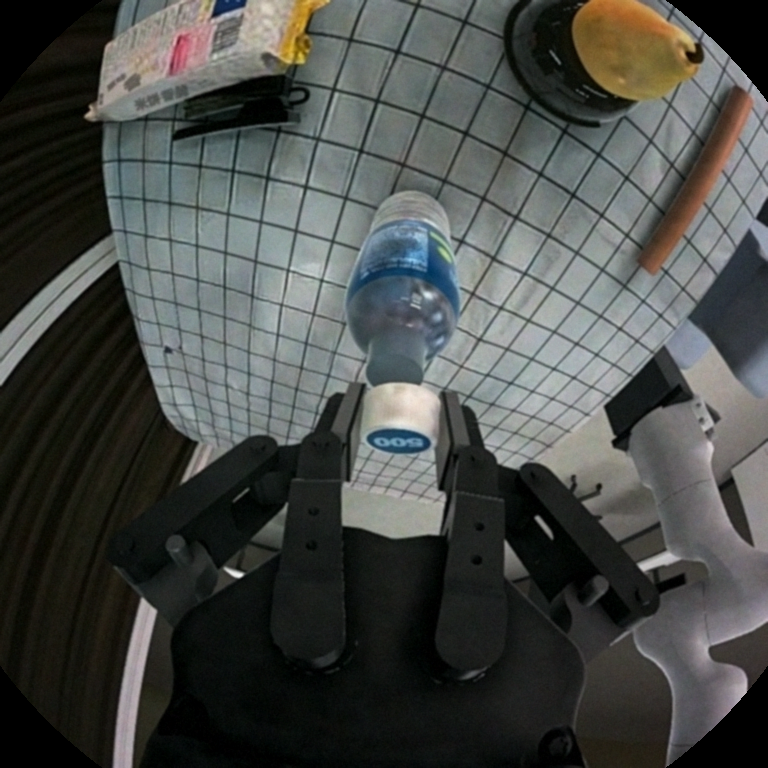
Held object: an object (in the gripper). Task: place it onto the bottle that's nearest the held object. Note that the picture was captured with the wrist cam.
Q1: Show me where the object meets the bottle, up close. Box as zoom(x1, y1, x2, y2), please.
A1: zoom(340, 350, 480, 490)
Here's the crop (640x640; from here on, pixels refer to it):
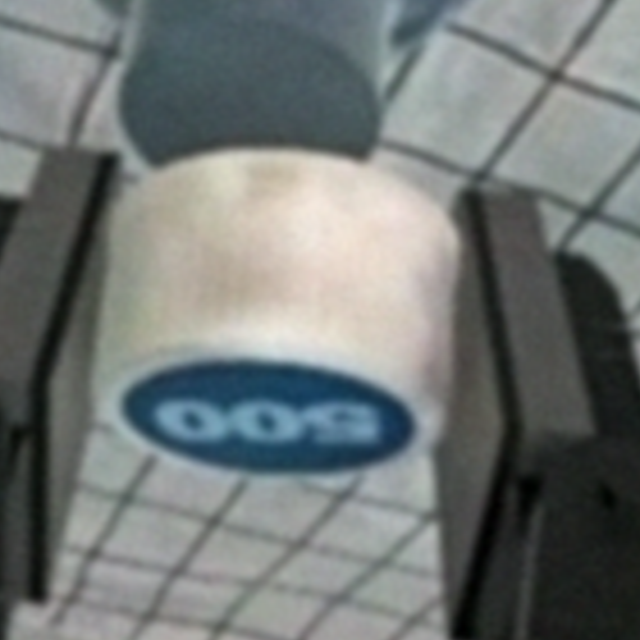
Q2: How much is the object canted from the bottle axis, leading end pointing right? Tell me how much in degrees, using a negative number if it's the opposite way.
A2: -1
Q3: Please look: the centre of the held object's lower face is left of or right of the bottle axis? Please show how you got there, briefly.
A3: Leading end at [283, 245], bottle at [249, 116]
Gap along the axis ≈ 13.3 mm
Pushed straight on, it lands at [293, 137]
Its miss has a component of 45.4 px right
Scale that way ≈ 10.62 px/mm
Offset = 45.4 / 10.62 = 4.3 mm
=> Right
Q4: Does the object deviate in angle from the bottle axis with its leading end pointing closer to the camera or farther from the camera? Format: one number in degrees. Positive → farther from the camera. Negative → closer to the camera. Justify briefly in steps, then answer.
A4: Leading end at [283, 245]
10 mm back along its center line: [274, 346]
If it were straight, that would be at [275, 336]
The difference has a component of 11.4 px farther from the camera
At about 6.8 px/mm, that's 11.4 / 6.8 = 1.7 mm
Its tail end leans asin(1.7 / 10) = 10° that way, so its leading end points closer to the camera
=> -10
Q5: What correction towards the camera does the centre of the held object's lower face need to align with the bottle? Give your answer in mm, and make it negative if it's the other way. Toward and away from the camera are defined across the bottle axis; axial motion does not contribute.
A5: 2.2
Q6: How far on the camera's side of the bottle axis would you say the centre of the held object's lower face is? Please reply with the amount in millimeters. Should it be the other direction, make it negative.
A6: -2.2
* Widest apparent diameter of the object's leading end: 351 px
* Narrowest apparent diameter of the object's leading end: 173 px
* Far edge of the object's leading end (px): [272, 323]
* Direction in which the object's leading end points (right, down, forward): [0.10, -0.84, 0.54]
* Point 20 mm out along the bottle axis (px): [229, 285]
